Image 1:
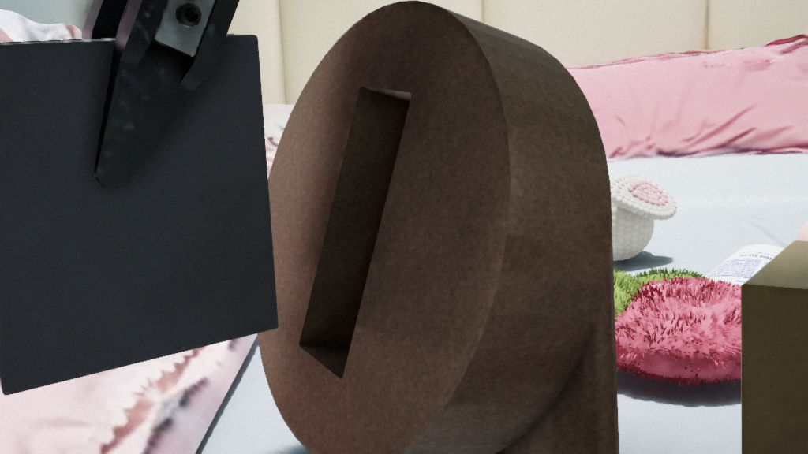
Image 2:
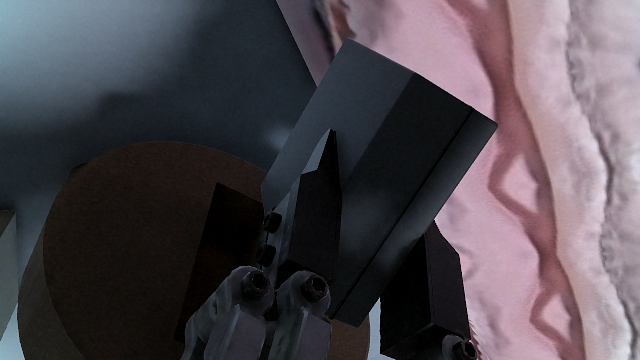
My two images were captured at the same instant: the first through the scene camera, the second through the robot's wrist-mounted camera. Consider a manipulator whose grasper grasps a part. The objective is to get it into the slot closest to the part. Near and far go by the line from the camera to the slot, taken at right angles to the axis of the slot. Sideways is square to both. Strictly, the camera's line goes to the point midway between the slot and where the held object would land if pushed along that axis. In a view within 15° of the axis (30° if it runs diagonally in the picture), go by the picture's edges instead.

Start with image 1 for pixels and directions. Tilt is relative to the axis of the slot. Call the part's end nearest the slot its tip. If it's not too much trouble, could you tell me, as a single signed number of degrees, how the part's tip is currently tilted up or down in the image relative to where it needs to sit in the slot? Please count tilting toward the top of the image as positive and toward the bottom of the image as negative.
+18°
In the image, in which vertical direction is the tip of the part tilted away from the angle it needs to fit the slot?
Up
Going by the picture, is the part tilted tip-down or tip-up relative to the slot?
tip-up
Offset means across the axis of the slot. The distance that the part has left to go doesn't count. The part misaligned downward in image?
No
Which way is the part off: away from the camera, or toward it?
away
